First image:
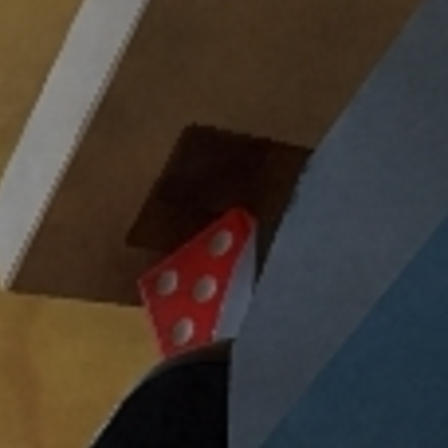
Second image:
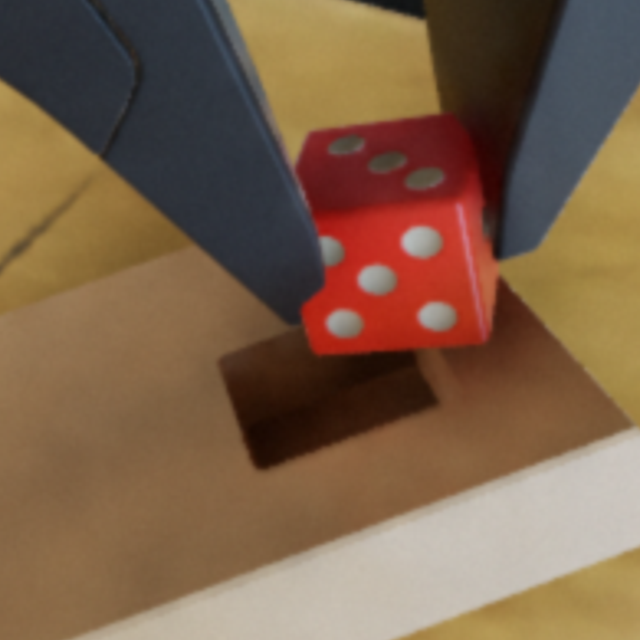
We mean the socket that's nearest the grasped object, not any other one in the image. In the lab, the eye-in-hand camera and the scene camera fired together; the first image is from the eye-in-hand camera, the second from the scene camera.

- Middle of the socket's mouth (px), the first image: (222, 198)
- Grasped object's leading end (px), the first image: (222, 270)
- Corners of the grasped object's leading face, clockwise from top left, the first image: (131, 281), (236, 202), (310, 260), (208, 333)
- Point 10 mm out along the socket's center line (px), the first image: (247, 262)
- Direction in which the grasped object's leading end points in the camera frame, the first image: [-0.24, -0.74, 0.63]
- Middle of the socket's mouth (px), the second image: (332, 374)
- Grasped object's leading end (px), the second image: (409, 301)
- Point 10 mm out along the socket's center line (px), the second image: (307, 281)
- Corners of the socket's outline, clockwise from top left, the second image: (210, 360), (398, 290), (473, 391), (256, 472)
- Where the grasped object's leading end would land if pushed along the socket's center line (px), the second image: (413, 319)
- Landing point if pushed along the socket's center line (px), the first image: (217, 258)
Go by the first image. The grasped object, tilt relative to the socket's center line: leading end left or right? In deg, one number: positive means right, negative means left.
2
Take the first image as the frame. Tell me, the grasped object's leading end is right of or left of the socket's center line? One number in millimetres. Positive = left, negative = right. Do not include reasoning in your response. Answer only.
3.0
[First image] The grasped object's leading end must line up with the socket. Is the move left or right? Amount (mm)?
Right, 3.0 mm
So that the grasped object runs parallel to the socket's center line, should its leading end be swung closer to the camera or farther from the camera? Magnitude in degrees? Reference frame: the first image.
Closer, 2°
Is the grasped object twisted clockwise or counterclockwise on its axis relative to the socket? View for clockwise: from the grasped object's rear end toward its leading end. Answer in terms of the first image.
Clockwise
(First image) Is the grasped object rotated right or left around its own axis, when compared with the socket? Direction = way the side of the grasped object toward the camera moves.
Right
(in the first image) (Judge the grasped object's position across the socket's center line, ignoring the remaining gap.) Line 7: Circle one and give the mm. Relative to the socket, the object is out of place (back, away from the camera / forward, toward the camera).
Back, away from the camera, 9.3 mm
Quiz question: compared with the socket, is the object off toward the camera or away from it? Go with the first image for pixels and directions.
Away from it
